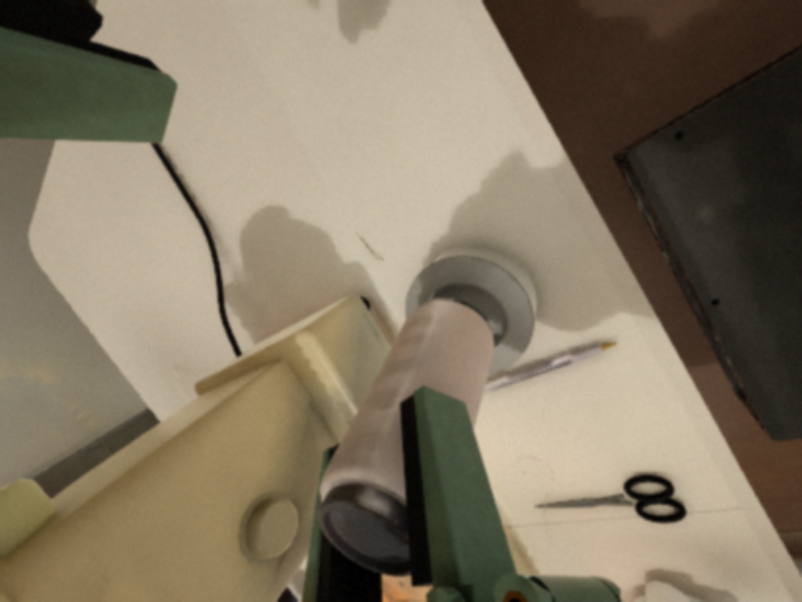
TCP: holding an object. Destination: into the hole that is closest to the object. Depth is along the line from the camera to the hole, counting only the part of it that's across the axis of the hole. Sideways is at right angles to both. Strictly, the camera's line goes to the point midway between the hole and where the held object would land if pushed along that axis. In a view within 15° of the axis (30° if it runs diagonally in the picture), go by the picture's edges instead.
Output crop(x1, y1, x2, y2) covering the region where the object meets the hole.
crop(220, 192, 630, 602)
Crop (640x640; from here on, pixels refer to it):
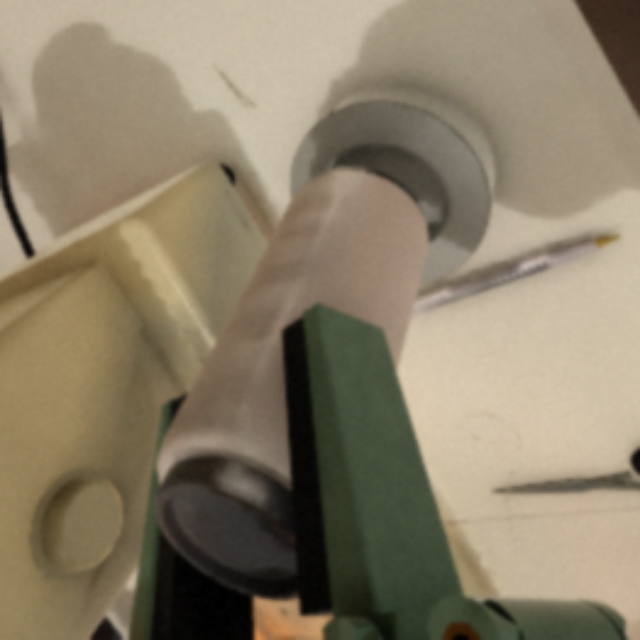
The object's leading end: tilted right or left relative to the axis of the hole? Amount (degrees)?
4.9° left
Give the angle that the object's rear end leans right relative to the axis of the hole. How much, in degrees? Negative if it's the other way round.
4.9
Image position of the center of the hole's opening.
(382, 199)
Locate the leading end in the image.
(359, 219)
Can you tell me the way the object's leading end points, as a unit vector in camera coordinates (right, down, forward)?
[0.32, -0.41, 0.85]
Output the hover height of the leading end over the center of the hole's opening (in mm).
24
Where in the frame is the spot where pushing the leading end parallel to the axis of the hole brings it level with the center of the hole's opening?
(373, 196)
